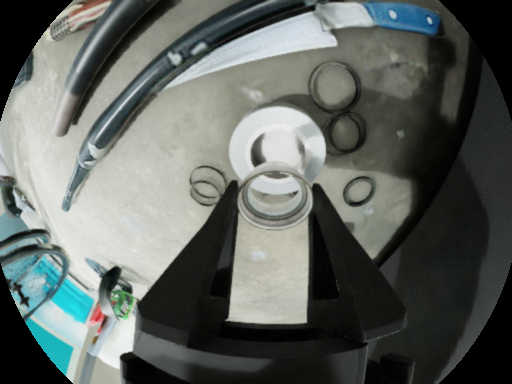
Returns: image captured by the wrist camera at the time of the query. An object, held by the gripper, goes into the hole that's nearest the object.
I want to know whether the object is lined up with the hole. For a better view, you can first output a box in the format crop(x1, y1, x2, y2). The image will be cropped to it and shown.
crop(200, 120, 330, 250)
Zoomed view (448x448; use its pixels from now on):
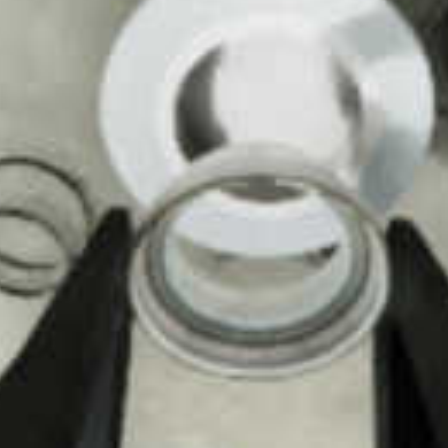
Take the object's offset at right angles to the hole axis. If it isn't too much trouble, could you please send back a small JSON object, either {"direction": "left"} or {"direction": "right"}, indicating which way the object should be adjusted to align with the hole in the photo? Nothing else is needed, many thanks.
{"direction": "right"}
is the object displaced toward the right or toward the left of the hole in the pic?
toward the left
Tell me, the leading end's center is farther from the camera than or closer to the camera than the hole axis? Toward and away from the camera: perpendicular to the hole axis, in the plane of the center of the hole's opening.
Farther
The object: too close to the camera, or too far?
Too far
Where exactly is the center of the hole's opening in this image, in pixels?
[268, 122]
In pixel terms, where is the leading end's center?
[256, 226]
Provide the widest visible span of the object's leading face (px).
192
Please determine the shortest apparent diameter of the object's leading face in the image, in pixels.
157
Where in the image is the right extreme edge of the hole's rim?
[363, 120]
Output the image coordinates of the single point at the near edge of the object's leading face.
[252, 140]
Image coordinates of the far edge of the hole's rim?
[271, 203]
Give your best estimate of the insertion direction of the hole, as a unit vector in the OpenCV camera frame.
[0.08, -0.60, 0.80]
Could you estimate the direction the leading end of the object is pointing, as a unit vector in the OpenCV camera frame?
[0.06, -0.61, 0.79]
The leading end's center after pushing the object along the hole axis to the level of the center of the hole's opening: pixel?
[255, 143]
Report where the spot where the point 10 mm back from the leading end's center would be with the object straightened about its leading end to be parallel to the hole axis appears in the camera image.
[257, 261]
